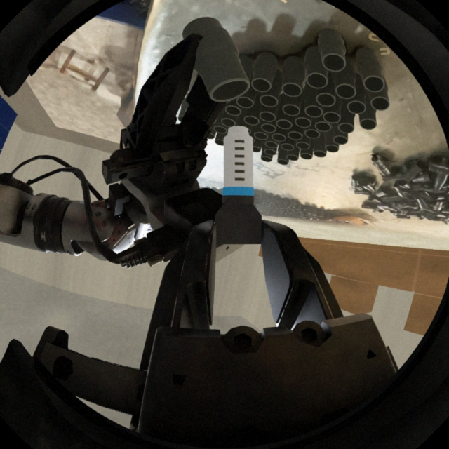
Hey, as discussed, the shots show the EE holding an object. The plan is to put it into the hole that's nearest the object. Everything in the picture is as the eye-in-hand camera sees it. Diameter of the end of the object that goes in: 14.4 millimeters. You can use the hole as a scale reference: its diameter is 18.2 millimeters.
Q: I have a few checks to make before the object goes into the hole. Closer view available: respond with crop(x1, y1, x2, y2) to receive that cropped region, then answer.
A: crop(130, 40, 360, 270)
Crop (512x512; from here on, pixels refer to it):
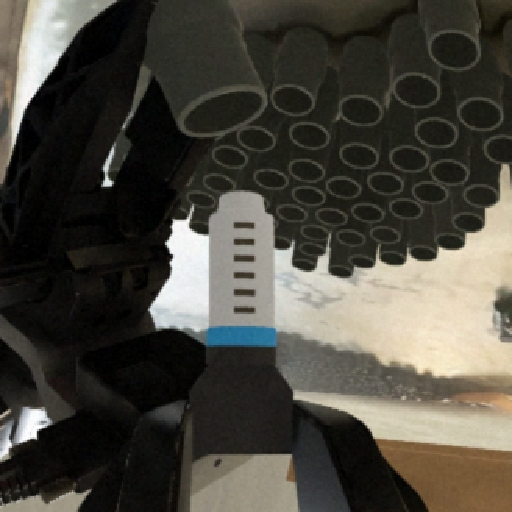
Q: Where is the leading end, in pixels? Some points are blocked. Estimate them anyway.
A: [241, 198]
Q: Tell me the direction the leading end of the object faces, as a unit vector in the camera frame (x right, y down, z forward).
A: [0.00, -0.99, -0.13]
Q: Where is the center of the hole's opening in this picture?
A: [224, 114]
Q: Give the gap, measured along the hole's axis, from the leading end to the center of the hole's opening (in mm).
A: 18.1
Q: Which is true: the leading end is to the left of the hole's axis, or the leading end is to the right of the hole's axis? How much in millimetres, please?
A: 3.7 mm left
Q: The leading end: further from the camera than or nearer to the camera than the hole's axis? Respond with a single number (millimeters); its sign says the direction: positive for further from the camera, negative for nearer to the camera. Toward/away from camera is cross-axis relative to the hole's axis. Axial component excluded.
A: 7.7
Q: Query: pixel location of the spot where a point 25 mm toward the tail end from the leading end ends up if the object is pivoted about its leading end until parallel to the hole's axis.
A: [278, 299]
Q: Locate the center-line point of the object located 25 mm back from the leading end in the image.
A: [241, 305]
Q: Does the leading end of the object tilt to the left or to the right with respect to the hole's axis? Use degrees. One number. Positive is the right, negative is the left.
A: 19
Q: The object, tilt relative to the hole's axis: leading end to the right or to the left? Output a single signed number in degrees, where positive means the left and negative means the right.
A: -19
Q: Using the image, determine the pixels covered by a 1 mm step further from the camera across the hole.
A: 2.1
